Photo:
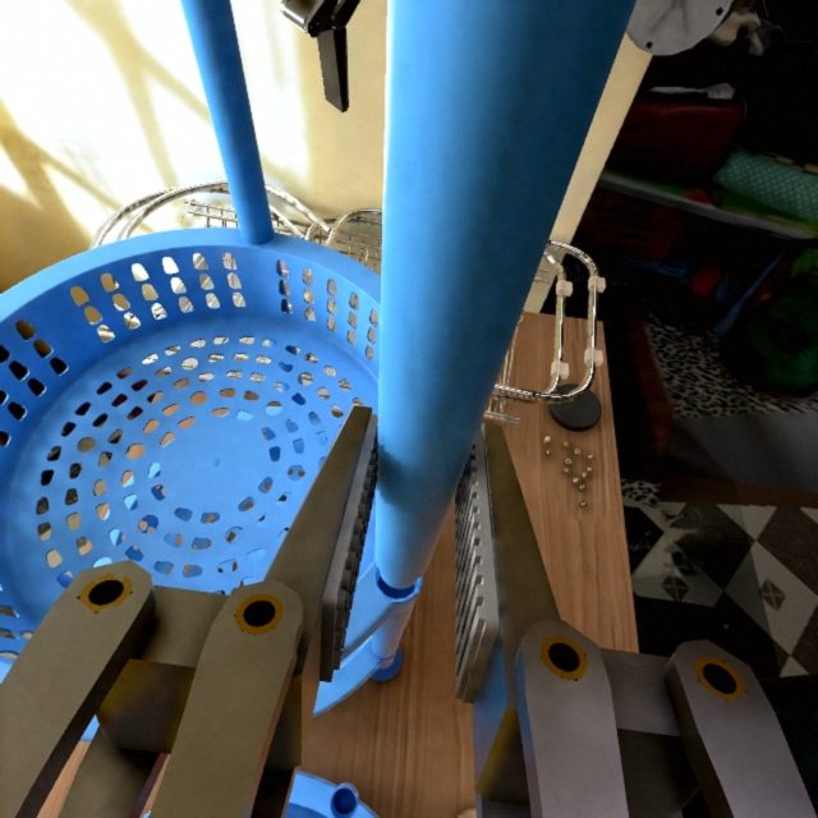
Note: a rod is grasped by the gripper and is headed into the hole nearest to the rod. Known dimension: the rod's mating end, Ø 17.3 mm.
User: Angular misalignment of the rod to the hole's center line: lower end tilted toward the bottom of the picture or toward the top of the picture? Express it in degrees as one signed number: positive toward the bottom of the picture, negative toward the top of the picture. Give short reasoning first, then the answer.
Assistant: Lower end at [400, 567]
50 mm back along its center line: [407, 527]
If it were straight, that would be at [408, 528]
The difference has a component of 0.4 px toward the top of the picture
At about 2.94 px/mm, that's 0.4 / 2.94 = 0.1 mm
Its back end leans asin(0.1 / 50) = 0° that way
Final answer: 0
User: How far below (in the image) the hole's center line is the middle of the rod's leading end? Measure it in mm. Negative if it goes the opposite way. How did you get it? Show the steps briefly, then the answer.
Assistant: Lower end at [400, 567], hole at [397, 576]
Gap along the axis ≈ 22.3 mm
Pushed straight in, it lands at [397, 580]
Its miss has a component of 4.5 px toward the bottom of the picture
Scale that way ≈ 2.27 px/mm
Offset = 4.5 / 2.27 = 2.0 mm
Final answer: 2.0
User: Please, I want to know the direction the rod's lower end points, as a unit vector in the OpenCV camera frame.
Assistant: [-0.06, 0.53, 0.85]
